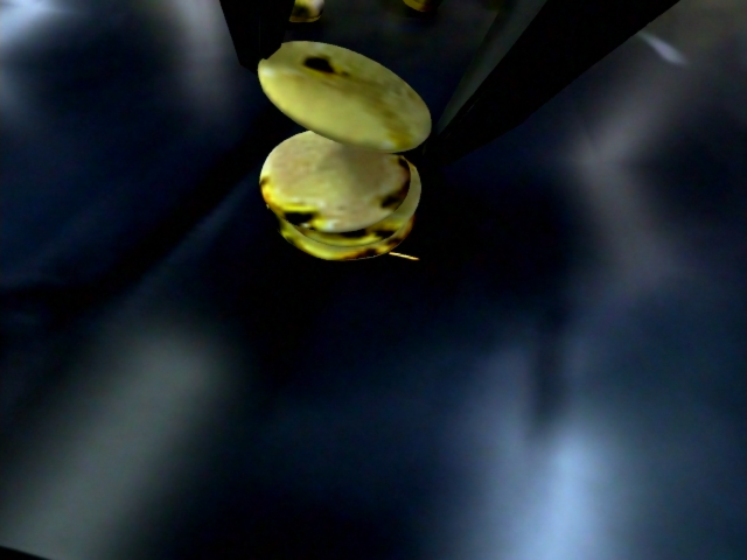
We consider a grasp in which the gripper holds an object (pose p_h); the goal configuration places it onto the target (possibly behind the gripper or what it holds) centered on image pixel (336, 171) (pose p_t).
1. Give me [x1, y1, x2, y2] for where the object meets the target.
[190, 0, 550, 360]
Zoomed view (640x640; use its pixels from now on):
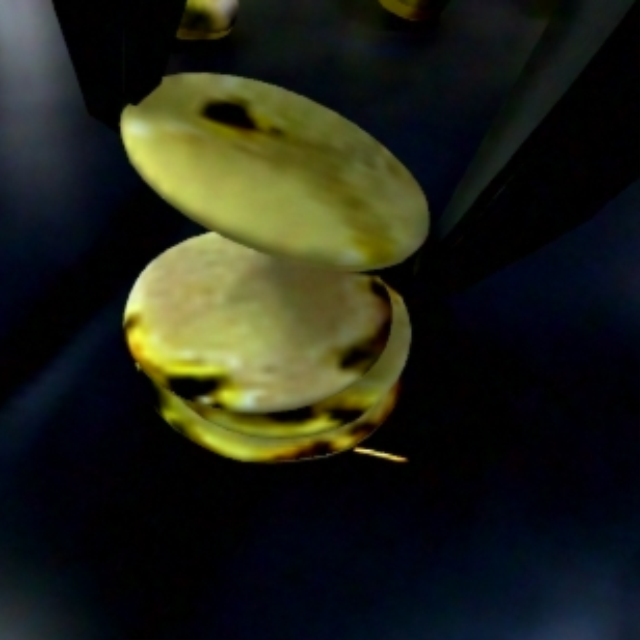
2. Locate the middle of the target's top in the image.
(261, 303)
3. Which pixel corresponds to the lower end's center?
(280, 182)
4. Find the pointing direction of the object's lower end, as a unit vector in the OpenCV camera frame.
[-0.33, 0.58, 0.74]
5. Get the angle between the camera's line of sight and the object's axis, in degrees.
64.6°
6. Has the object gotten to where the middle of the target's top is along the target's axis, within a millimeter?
no
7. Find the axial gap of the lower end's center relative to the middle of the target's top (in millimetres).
16 mm
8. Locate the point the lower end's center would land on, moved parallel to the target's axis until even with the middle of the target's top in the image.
(281, 298)
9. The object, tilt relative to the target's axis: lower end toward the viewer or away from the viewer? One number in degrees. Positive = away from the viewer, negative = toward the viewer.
-5.2
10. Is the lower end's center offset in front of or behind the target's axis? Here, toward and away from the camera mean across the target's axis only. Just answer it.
behind
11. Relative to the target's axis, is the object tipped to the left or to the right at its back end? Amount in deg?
right, 16.5°
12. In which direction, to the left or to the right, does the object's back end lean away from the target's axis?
right
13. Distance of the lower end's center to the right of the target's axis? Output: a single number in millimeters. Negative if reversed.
3
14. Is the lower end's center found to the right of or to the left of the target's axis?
right
